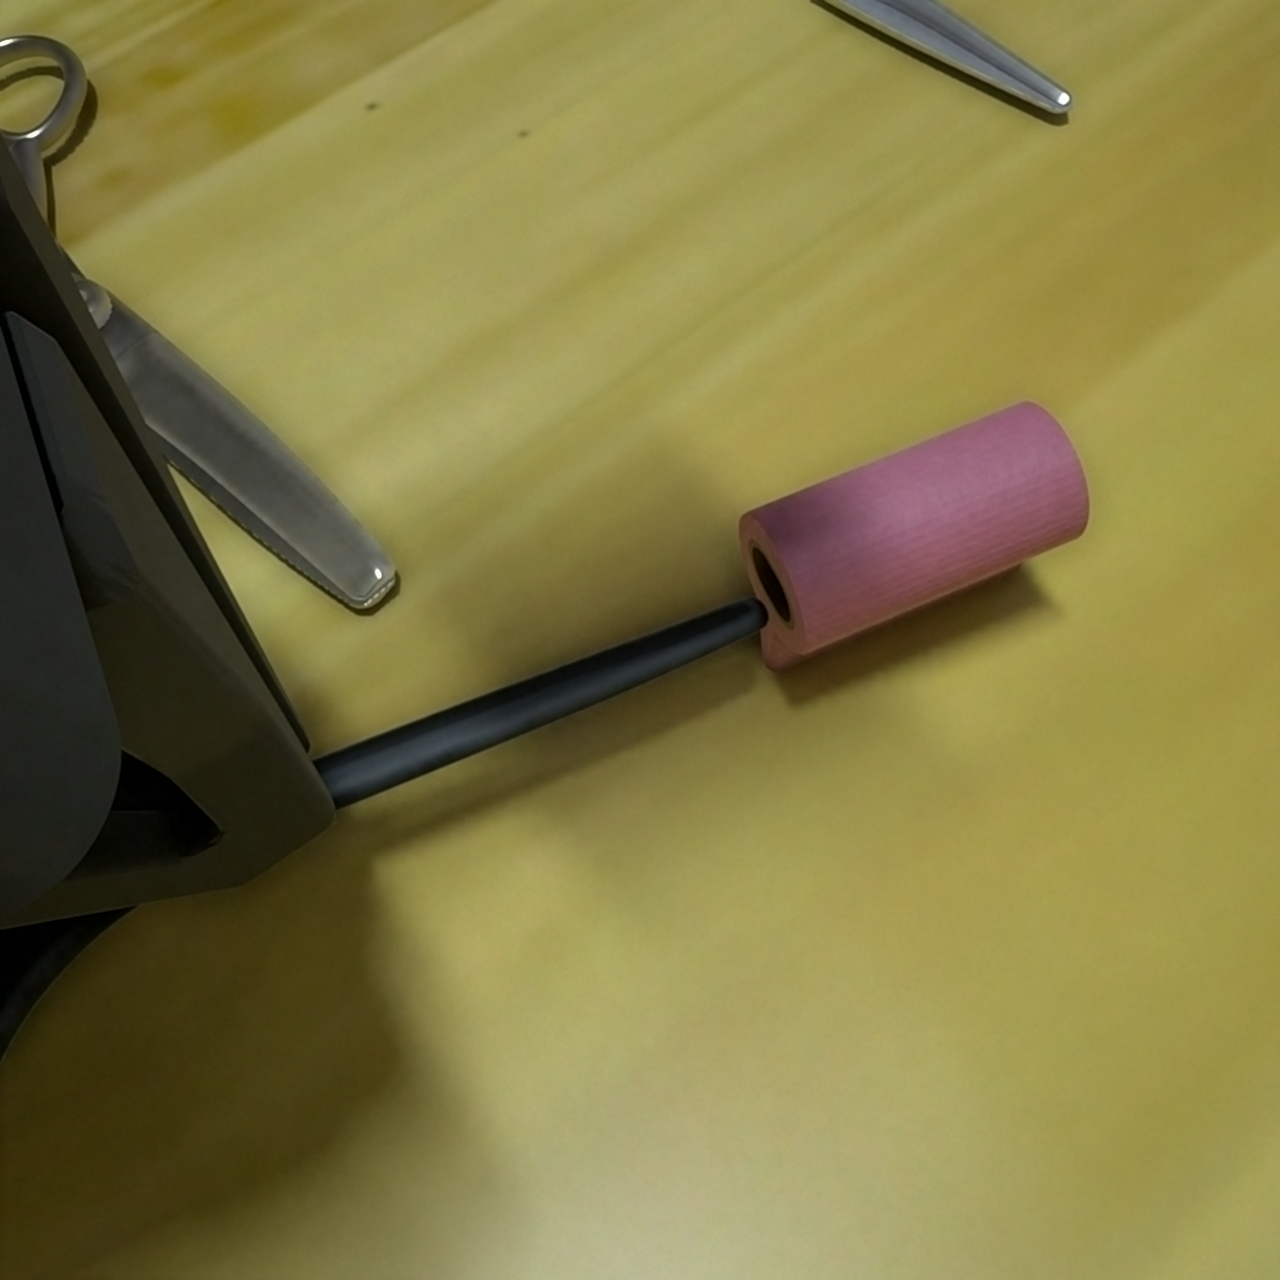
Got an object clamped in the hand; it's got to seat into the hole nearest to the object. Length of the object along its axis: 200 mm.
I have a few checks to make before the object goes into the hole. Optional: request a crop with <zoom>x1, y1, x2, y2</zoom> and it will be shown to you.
<zoom>450, 390, 830, 770</zoom>
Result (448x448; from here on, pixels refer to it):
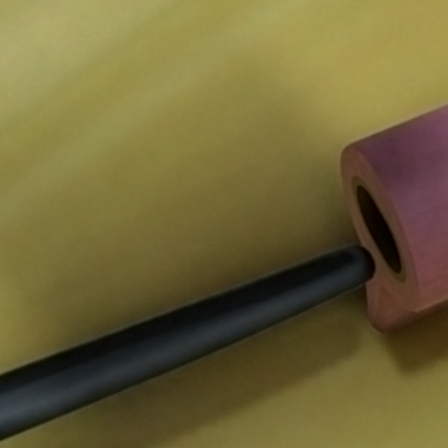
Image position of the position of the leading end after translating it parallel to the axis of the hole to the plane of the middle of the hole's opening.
[388, 251]
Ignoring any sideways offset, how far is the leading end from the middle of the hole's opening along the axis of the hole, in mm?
1.7 mm
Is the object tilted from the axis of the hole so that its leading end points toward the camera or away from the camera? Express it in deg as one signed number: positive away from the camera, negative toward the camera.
0.4
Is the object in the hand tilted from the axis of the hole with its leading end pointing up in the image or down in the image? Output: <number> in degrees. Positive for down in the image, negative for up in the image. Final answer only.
1.1
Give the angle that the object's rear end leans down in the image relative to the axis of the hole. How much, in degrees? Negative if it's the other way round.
-1.1
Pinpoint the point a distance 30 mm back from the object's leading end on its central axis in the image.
[91, 367]
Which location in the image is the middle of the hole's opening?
[378, 229]
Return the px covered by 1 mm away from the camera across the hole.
2.5
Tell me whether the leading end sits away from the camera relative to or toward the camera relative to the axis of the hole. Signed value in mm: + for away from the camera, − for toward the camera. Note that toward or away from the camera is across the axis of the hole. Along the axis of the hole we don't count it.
-0.1
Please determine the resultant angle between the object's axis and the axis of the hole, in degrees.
1.2°
